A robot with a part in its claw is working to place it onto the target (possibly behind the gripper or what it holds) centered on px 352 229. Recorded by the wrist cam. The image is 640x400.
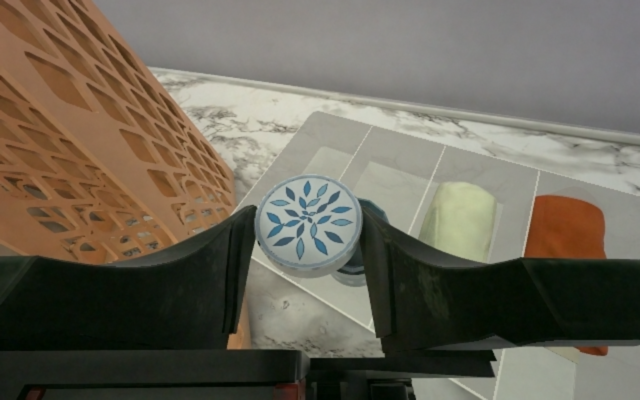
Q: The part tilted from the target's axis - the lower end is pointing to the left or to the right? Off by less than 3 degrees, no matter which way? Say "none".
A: Left
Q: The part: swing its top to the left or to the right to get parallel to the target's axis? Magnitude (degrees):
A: Left, 6 degrees
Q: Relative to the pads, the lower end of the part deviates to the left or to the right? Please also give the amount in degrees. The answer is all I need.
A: Right, 4 degrees
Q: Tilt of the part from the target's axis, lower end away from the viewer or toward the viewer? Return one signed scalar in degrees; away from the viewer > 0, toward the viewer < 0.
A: -2
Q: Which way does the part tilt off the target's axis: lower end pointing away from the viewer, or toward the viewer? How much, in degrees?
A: Toward, 2 degrees
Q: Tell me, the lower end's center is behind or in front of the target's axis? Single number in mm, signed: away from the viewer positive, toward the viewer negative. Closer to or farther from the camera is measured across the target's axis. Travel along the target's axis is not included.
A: -2.6
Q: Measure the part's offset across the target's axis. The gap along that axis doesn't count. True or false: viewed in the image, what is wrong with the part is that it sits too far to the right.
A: False
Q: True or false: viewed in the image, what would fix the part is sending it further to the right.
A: True
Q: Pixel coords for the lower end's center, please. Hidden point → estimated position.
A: [310, 227]
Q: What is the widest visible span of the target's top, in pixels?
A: 76 px
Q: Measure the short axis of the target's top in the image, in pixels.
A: 70 px
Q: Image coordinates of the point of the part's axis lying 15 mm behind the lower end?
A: [307, 216]
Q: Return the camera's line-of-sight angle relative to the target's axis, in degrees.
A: 23 degrees
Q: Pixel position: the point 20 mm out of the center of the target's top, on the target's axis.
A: [351, 218]
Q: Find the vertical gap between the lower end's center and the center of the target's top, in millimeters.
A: 27.7 mm
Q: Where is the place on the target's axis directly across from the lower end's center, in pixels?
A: [350, 213]
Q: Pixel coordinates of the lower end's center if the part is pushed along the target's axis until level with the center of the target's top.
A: [317, 242]
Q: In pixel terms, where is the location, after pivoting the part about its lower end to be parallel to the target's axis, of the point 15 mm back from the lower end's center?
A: [305, 217]
